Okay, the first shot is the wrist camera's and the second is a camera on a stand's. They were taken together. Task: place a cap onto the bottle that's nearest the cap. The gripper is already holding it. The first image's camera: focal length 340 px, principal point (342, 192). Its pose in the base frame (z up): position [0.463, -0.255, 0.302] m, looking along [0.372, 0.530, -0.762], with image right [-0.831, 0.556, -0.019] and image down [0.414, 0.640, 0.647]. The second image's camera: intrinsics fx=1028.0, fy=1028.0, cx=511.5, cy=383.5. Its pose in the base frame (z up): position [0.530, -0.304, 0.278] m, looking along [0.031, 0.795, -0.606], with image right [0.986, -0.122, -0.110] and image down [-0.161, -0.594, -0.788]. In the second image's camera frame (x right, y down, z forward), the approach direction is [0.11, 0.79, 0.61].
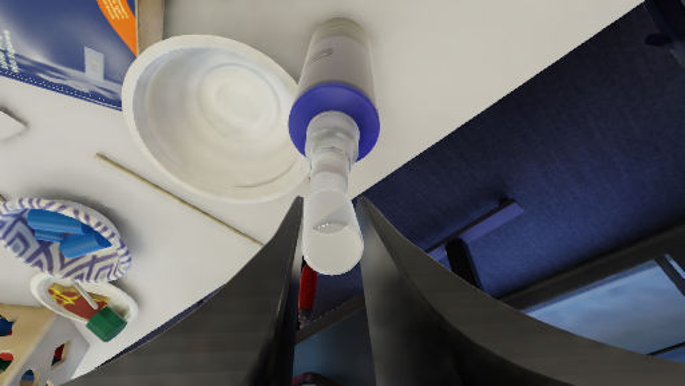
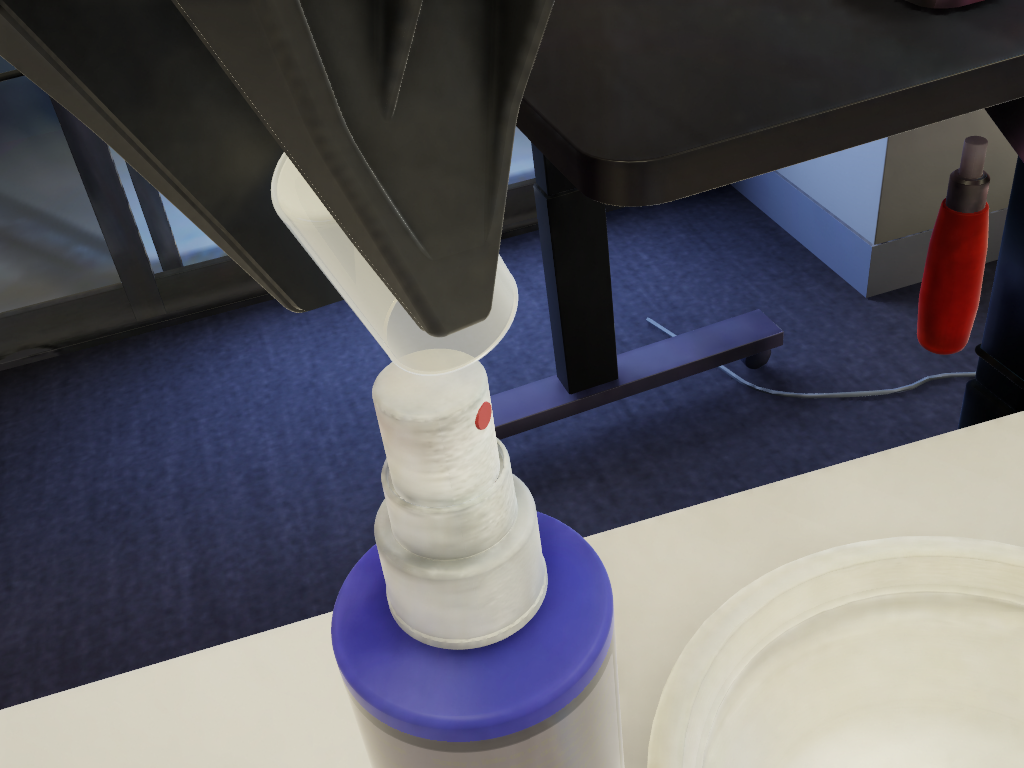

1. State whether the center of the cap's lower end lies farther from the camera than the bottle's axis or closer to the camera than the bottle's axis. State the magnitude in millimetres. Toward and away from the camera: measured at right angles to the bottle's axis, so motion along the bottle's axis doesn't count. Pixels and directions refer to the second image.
7 mm farther
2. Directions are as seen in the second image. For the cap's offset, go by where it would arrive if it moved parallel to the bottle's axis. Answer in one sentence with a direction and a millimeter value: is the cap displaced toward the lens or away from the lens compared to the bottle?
It is displaced 7 mm away from the lens.
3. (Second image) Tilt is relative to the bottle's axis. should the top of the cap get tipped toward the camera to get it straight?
no
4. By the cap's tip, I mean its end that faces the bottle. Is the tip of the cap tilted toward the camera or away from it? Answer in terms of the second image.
away
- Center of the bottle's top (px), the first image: (328, 188)
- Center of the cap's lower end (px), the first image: (328, 212)
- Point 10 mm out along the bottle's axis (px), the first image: (327, 203)
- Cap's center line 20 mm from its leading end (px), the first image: (331, 232)
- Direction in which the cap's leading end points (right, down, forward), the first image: [-0.08, -0.32, 0.94]
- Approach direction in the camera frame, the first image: [0.02, -0.65, 0.76]
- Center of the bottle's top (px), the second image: (428, 380)
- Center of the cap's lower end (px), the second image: (449, 314)
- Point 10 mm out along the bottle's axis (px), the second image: (417, 324)
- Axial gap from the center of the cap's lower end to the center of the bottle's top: 6 mm
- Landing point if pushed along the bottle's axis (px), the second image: (455, 347)
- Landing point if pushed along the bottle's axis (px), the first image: (329, 202)
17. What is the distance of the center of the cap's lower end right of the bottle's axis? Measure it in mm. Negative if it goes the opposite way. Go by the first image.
1
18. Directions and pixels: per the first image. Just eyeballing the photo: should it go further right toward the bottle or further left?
It should go further left.
